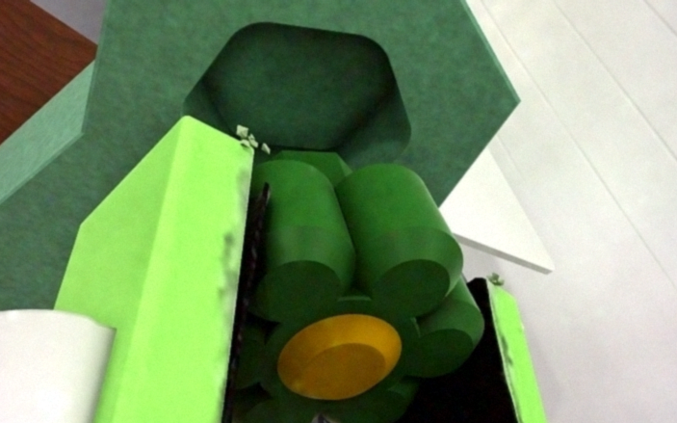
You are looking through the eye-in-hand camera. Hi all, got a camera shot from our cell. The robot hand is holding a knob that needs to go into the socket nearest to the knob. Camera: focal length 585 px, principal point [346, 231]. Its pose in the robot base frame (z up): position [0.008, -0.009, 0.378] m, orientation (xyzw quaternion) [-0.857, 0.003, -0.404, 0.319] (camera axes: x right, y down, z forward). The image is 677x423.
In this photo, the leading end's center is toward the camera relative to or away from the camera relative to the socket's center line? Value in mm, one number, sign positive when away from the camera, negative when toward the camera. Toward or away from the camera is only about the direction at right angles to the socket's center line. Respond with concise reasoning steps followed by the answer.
Leading end at [301, 205], socket at [299, 127]
Gap along the axis ≈ 20.8 mm
Pushed straight in, it lands at [298, 129]
Its miss has a component of 2.0 px away from the camera
Scale that way ≈ 4.49 px/mm
Offset = 2.0 / 4.49 = 0.4 mm
=> 0.4
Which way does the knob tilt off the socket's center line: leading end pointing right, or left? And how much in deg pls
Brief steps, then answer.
Leading end at [301, 205]
30 mm back along its center line: [337, 346]
If it were straight, that would be at [307, 367]
The difference has a component of 30.3 px right
At about 8.14 px/mm, that's 30.3 / 8.14 = 3.7 mm
Its tail end leans asin(3.7 / 30) = 7° that way, so its leading end points left
=> 7° left
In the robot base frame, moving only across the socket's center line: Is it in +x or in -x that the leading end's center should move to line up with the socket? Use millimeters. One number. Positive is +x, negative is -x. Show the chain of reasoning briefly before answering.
Move right ≈ 0.2 mm, along [0.71, -0.19, 0.67]
Move away from the camera ≈ -0.4 mm, along [0.65, -0.17, -0.74]
x: 0.2 × 0.71 + -0.4 × 0.65 = -0.1 mm
=> -0.1
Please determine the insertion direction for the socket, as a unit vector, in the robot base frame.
[0.26, 0.97, 0.00]
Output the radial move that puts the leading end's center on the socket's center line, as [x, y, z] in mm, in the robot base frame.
[-0.1, 0.0, 0.5]
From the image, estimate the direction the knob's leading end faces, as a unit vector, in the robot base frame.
[0.24, 0.96, -0.17]
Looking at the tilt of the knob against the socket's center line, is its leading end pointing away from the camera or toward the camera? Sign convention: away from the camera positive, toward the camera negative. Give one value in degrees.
7
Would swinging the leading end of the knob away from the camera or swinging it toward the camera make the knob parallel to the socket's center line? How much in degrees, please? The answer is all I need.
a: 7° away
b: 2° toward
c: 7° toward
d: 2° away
c
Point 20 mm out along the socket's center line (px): [302, 199]
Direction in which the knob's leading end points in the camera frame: [-0.21, -0.61, 0.77]
